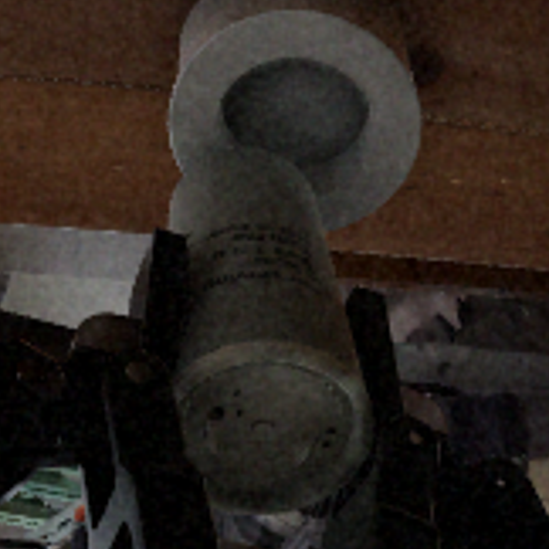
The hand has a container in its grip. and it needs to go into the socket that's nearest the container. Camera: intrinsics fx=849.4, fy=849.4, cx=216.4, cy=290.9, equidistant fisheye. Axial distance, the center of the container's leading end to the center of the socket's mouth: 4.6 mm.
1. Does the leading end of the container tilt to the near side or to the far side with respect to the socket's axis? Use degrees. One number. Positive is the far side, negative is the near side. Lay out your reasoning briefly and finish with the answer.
Leading end at (242, 212)
50 mm back along its center line: (253, 308)
If it were straight, that would be at (229, 329)
The difference has a component of 20.5 px to the near side
At about 3.31 px/mm, that's 20.5 / 3.31 = 6.2 mm
Its tail end leans asin(6.2 / 50) = 7° that way, so its leading end points to the far side
Final answer: 7
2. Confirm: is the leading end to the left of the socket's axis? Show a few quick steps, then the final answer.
Leading end at (242, 212), socket at (294, 131)
Gap along the axis ≈ 4.6 mm
Pushed straight in, it lands at (243, 204)
Its miss has a component of 45.6 px left
Scale that way ≈ 3.62 px/mm
Offset = 45.6 / 3.62 = 12.6 mm
Final answer: yes
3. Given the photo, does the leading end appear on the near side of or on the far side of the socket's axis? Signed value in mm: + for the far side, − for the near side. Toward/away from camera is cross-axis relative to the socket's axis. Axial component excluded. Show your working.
Leading end at (242, 212), socket at (294, 131)
Gap along the axis ≈ 4.6 mm
Pushed straight in, it lands at (243, 204)
Its miss has a component of 76.8 px to the far side
Scale that way ≈ 3.13 px/mm
Offset = 76.8 / 3.13 = 24.5 mm
Final answer: 24.5
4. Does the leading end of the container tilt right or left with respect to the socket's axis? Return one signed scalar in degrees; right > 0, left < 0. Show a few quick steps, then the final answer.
Leading end at (242, 212)
50 mm back along its center line: (253, 308)
If it were straight, that would be at (229, 329)
The difference has a component of 22.6 px right
At about 4.33 px/mm, that's 22.6 / 4.33 = 5.2 mm
Its tail end leans asin(5.2 / 50) = 6° that way, so its leading end points left
Final answer: -6
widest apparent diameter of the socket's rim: 159 px
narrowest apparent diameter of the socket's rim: 140 px
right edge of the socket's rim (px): (373, 137)
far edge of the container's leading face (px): (239, 275)
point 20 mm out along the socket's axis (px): (293, 167)
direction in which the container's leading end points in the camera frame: [-0.02, -0.52, 0.85]
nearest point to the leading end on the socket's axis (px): (294, 139)
